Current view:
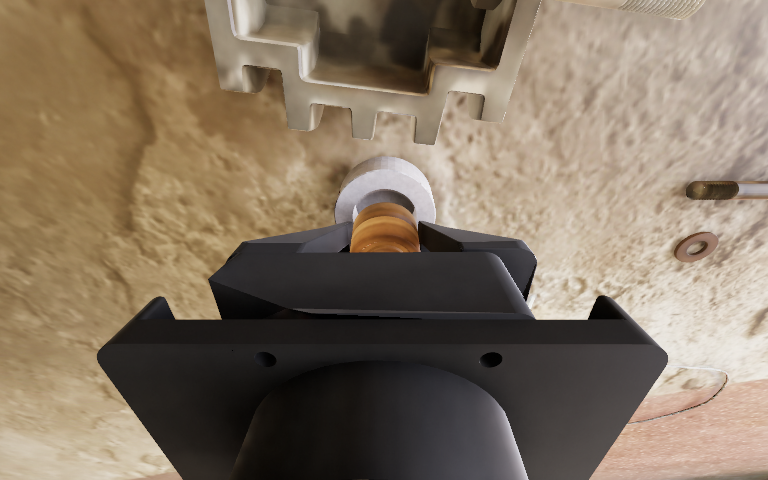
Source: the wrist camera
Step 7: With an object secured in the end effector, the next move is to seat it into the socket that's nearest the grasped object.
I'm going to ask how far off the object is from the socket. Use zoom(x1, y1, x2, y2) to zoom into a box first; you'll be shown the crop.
zoom(320, 140, 450, 270)
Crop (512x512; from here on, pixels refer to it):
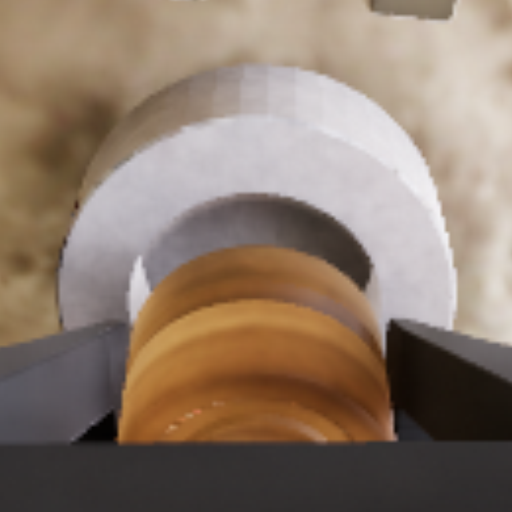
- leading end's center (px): (256, 343)
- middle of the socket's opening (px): (255, 308)
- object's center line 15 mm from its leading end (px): (256, 418)
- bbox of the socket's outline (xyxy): [129, 193, 380, 411]
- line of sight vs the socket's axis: 30 degrees
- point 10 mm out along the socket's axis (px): (253, 347)
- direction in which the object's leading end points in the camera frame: [0.00, -0.66, 0.76]
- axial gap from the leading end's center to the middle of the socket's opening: 5.9 mm
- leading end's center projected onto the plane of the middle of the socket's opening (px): (257, 321)
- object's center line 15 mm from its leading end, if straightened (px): (254, 407)
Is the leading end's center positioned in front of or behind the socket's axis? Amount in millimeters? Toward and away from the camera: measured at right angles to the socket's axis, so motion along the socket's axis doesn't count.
behind, 2.0 mm
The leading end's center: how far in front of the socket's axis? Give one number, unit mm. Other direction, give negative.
-2.0
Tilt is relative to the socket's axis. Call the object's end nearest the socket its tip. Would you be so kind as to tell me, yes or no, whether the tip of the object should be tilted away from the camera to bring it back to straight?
Yes
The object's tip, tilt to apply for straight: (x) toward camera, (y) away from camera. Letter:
y
